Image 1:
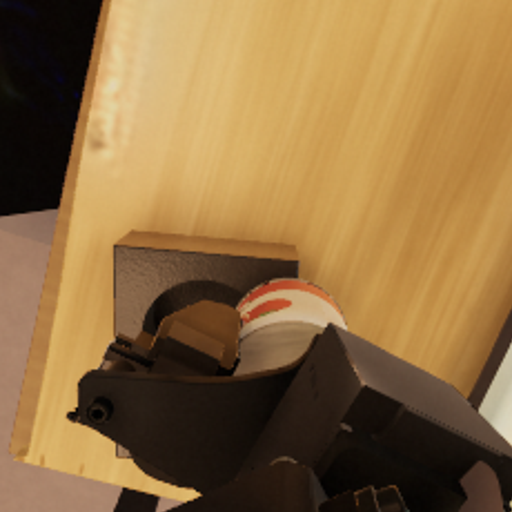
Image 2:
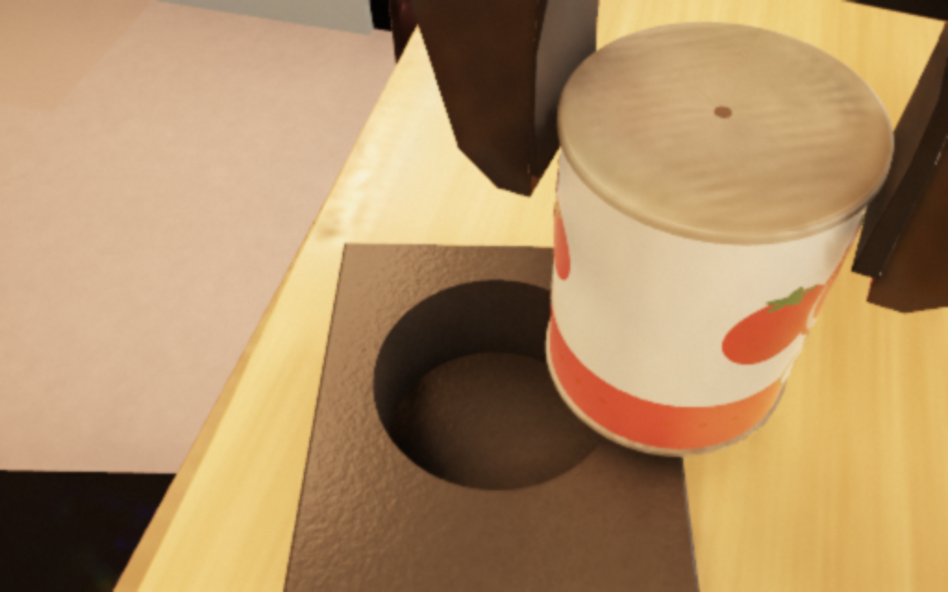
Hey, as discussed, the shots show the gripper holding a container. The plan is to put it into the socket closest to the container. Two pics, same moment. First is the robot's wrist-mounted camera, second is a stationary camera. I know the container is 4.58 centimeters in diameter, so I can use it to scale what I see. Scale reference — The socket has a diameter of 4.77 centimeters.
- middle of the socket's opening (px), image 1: (204, 339)
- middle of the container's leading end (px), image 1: (288, 335)
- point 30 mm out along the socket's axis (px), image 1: (196, 368)
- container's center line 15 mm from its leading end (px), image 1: (289, 348)
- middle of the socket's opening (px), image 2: (495, 375)
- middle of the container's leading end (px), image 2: (663, 351)
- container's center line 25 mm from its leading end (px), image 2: (684, 268)
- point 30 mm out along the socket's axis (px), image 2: (497, 278)
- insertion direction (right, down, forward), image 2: [0.01, 0.61, 0.79]
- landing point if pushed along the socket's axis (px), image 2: (662, 357)
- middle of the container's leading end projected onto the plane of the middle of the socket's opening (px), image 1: (288, 333)

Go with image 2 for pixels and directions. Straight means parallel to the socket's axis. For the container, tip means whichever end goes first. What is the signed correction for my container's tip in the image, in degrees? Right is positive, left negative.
-1.6°

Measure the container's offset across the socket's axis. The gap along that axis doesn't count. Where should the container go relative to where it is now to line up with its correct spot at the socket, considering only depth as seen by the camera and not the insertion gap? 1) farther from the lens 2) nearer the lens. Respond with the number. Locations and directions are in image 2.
2

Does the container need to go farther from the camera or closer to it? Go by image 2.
Closer to the camera, by 10.5 mm.

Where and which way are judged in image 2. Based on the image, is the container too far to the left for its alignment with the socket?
No

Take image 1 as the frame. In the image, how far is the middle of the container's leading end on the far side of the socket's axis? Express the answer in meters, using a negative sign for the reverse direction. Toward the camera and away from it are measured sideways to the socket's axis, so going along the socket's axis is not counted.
-0.0053
